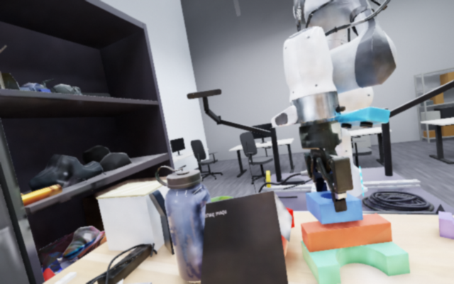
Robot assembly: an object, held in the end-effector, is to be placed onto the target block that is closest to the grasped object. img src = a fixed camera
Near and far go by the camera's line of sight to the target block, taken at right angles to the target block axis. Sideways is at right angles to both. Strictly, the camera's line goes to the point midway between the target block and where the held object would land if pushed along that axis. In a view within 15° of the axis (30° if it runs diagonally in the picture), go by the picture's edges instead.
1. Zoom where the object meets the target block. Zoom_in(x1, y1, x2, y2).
zoom_in(260, 90, 450, 280)
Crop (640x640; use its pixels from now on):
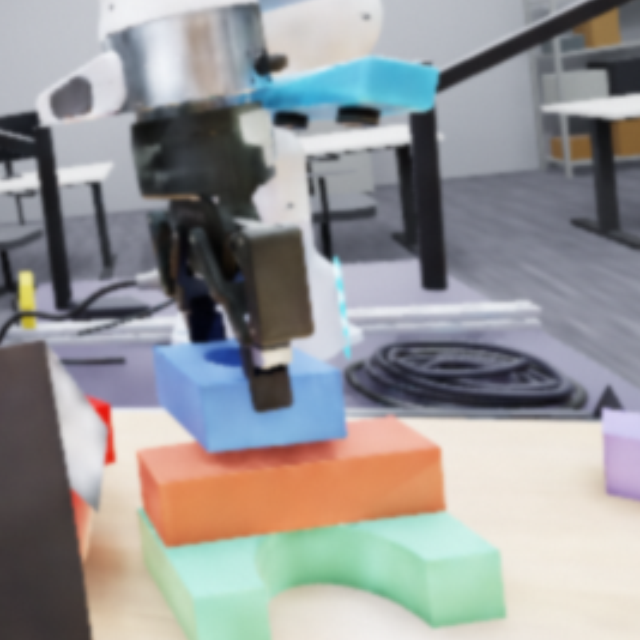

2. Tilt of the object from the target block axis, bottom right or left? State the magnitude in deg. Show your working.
Bottom at (244, 419)
30 mm back along its center line: (238, 369)
If it were straight, that would be at (239, 371)
The difference has a component of 0.0 px left
At about 1.89 px/mm, that's 0.0 / 1.89 = 0.0 mm
Its tail end leans asin(0.0 / 30) = 0° that way
So: 0°

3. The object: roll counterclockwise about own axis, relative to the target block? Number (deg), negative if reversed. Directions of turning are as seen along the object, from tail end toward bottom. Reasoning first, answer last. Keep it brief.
Across its bottom, its midline runs from (180, 426) to (308, 412)
Matched to the target block, that would run from (180, 426) to (308, 412)
So it's rolled about 0°
So: 0

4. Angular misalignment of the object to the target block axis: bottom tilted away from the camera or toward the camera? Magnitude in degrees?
Toward, 5°

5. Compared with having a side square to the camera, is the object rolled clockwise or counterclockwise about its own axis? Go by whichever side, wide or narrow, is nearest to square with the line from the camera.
Counterclockwise

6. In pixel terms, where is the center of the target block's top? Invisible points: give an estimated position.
(279, 446)

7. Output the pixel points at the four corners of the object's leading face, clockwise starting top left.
(157, 403), (275, 391), (349, 438), (207, 453)

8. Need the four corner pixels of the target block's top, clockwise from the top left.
(133, 448), (391, 413), (442, 445), (157, 483)

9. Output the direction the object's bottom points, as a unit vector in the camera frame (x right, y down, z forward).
[0.12, 0.99, 0.02]

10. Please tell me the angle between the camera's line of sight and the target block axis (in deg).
62°

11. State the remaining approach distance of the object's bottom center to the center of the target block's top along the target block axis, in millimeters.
5.0 mm

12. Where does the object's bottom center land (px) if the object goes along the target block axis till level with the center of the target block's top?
(245, 427)
